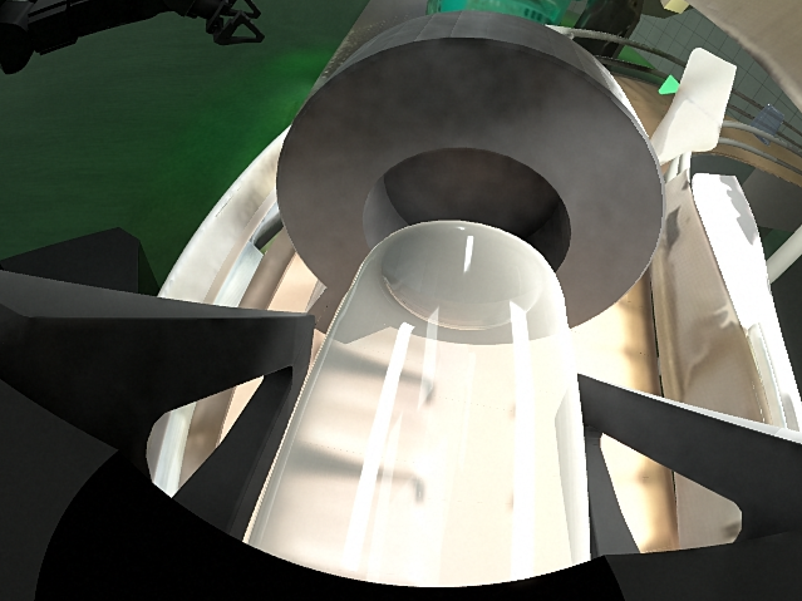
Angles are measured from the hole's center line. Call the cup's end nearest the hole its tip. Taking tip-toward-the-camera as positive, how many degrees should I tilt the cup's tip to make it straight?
-3 degrees
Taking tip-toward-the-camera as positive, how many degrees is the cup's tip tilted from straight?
3 degrees
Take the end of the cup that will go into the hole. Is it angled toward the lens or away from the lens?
Toward the lens
